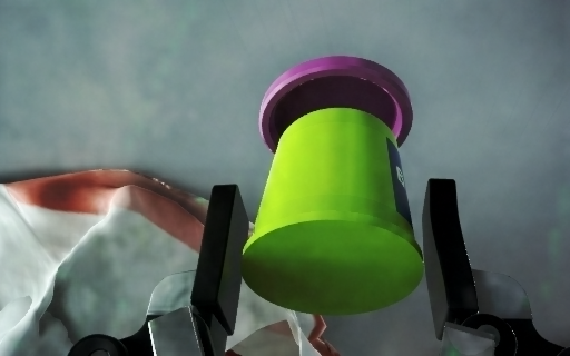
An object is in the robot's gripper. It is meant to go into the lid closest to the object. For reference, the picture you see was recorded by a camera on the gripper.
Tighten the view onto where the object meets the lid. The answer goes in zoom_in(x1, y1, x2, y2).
zoom_in(170, 20, 470, 320)
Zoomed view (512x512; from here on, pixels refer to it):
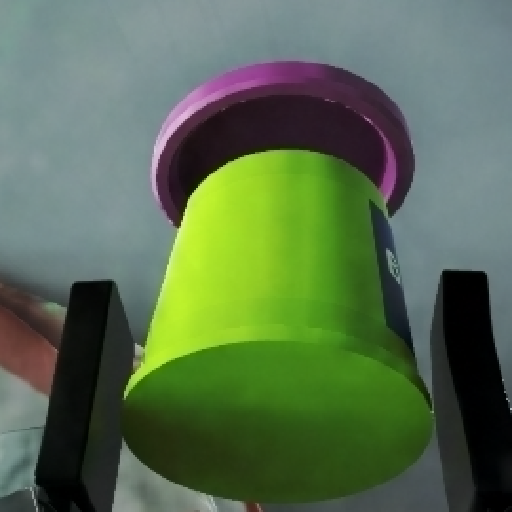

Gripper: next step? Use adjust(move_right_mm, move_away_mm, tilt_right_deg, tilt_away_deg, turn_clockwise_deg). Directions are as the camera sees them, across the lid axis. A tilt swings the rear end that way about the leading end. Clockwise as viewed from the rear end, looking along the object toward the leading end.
adjust(-0.3, -0.3, 2, 0, 0)
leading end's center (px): [284, 220]
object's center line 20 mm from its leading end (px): [284, 300]
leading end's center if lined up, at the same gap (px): [283, 218]
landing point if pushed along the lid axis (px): [283, 182]
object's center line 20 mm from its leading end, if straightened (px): [288, 300]
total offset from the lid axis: 0.4 mm
